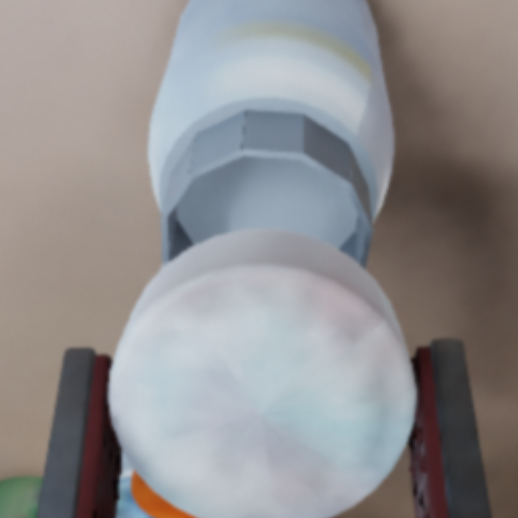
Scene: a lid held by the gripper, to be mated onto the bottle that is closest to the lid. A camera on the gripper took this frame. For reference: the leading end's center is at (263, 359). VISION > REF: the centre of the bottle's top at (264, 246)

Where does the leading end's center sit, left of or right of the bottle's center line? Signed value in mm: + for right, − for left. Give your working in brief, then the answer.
Leading end at (263, 359), bottle at (264, 246)
Gap along the axis ≈ 31.6 mm
Pushed straight on, it lands at (268, 258)
Its miss has a component of 4.6 px right
Scale that way ≈ 4.66 px/mm
Offset = 4.6 / 4.66 = 1.0 mm
Answer: 1.0
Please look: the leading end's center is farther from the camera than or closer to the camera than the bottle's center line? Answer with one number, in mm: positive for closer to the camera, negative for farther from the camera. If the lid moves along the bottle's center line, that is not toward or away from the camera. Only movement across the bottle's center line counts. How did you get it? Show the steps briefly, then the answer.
Leading end at (263, 359), bottle at (264, 246)
Gap along the axis ≈ 31.6 mm
Pushed straight on, it lands at (268, 258)
Its miss has a component of 12.1 px farther from the camera
Scale that way ≈ 3.84 px/mm
Offset = 12.1 / 3.84 = 3.2 mm
Answer: -3.2
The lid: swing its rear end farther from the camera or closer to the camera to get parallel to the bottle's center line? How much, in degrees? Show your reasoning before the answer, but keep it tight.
Leading end at (263, 359)
10 mm back along its center line: (261, 385)
If it were straight, that would be at (261, 398)
The difference has a component of 11.2 px closer to the camera
At about 3.9 px/mm, that's 11.2 / 3.9 = 2.9 mm
Its rear end leans asin(2.9 / 10) = 17° that way, so its leading end points farther from the camera
Answer: 17° farther
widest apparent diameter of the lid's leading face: 273 px
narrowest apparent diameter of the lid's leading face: 244 px
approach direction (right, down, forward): [0.06, -0.72, 0.69]
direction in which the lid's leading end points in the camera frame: [0.05, -0.49, 0.87]
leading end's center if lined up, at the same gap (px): (258, 347)
